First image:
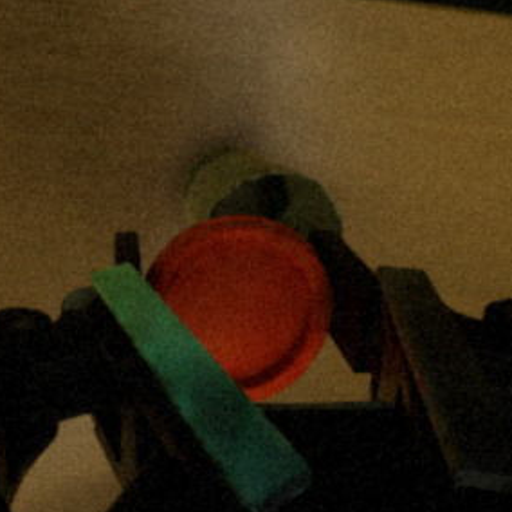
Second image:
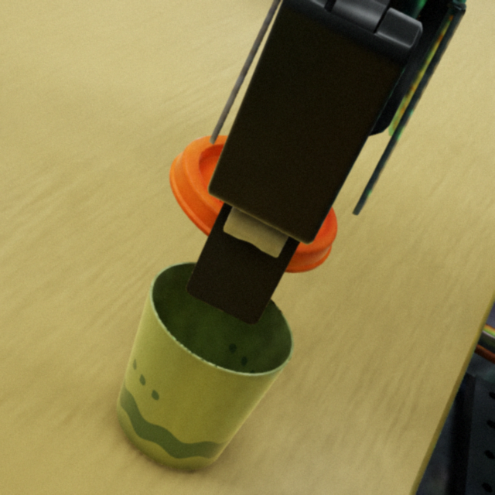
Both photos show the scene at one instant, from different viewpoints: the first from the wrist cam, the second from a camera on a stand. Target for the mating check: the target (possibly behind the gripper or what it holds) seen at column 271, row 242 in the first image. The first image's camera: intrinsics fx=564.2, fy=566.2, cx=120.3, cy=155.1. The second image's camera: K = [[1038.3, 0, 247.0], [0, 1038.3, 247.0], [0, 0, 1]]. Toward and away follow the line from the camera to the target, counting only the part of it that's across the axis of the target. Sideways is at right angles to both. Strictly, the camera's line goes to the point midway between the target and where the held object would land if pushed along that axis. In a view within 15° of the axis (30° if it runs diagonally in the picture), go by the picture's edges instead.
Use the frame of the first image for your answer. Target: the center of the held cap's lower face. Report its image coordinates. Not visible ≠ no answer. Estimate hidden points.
[233, 306]
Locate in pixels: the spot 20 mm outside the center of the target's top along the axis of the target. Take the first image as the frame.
[293, 270]
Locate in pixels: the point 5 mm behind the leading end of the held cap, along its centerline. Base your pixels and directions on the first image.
[237, 314]
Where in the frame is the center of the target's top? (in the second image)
[223, 315]
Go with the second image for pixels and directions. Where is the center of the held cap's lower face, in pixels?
[250, 209]
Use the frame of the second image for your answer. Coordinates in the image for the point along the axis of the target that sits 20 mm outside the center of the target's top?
[251, 264]
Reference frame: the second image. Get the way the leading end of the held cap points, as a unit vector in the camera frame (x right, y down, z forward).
[-0.45, 0.71, 0.54]
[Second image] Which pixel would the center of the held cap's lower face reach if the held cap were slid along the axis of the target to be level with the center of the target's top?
[217, 272]
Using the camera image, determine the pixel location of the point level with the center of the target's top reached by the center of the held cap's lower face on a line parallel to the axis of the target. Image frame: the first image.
[214, 266]
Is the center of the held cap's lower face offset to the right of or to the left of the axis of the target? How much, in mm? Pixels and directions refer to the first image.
Left, 19 mm
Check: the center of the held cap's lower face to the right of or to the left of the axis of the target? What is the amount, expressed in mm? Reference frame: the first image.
Left, 19 mm
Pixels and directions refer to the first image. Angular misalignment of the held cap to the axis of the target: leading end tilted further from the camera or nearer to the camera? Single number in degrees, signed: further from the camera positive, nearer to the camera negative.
3
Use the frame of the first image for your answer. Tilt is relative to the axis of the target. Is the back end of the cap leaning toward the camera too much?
Yes
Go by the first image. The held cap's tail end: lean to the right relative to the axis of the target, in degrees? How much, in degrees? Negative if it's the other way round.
2
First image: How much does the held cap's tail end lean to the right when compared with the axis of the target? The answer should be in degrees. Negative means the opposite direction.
2
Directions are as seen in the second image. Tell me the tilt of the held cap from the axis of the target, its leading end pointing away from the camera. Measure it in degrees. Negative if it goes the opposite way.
1
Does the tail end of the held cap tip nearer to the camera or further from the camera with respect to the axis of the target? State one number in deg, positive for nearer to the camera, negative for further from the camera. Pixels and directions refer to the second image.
1
